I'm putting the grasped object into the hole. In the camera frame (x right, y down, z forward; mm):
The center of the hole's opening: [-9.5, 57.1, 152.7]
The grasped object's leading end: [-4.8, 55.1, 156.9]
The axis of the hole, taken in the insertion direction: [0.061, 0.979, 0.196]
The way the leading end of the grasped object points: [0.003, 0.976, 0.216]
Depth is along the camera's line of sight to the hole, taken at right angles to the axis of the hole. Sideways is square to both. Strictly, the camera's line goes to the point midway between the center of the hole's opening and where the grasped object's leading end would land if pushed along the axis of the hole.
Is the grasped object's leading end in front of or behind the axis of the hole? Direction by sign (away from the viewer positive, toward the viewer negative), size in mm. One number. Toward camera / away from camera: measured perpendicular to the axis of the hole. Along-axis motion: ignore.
4
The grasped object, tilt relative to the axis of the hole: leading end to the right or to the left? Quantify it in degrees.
left, 3 degrees
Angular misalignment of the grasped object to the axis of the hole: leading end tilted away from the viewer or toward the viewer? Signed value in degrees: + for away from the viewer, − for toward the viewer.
1
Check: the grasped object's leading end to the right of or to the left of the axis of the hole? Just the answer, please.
right
